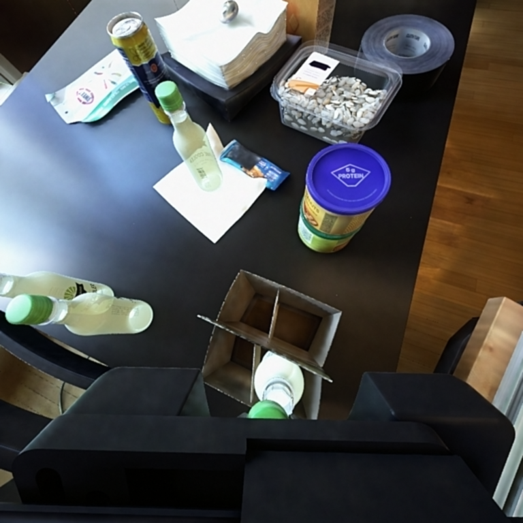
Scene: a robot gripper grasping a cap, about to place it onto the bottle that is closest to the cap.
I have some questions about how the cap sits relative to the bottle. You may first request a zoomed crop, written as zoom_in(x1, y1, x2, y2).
zoom_in(220, 360, 320, 460)
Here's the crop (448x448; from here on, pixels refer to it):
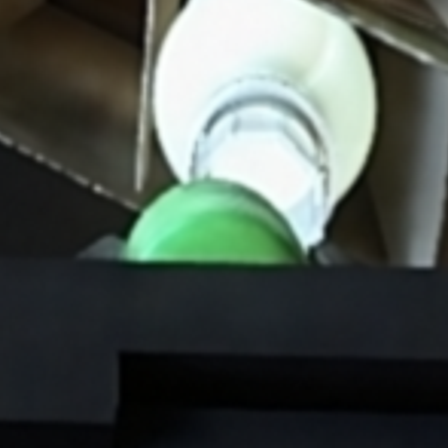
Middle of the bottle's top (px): (257, 204)
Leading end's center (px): (214, 290)
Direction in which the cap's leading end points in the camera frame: [-0.02, 0.38, 0.93]
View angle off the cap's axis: 15°
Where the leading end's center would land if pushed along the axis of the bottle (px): (221, 240)

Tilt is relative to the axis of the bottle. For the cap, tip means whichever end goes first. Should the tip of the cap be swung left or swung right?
It should be swung right.

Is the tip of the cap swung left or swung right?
It's swung left.

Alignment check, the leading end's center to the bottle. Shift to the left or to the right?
Right

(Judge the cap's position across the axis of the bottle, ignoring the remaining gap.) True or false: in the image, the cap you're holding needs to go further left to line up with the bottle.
False

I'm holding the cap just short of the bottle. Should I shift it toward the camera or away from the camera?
I should shift it toward the camera.

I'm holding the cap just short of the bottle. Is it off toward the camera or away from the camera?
It's off away from the camera.

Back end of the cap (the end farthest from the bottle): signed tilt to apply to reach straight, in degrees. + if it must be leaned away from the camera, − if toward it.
6°

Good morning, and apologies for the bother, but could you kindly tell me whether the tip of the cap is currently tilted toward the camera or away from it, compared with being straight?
Away
